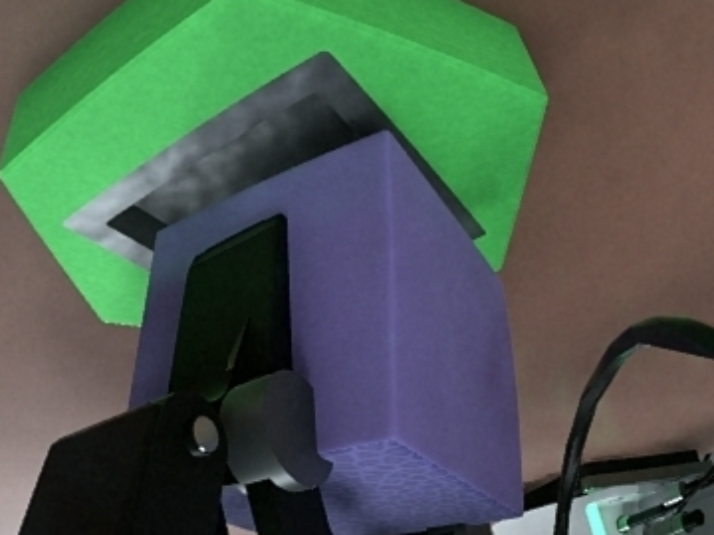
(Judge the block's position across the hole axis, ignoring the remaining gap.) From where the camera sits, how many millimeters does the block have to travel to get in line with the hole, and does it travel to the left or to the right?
12.0 mm, to the left

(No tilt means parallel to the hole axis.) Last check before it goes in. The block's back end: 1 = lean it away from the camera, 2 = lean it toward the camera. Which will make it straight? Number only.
1

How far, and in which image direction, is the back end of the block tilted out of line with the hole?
7.8° to the left

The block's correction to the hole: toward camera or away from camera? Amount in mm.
Away from camera, 3.7 mm.

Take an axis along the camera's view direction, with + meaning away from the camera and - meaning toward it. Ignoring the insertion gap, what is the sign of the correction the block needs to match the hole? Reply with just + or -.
+

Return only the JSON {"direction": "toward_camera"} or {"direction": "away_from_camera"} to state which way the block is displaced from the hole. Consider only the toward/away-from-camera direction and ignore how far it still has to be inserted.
{"direction": "toward_camera"}
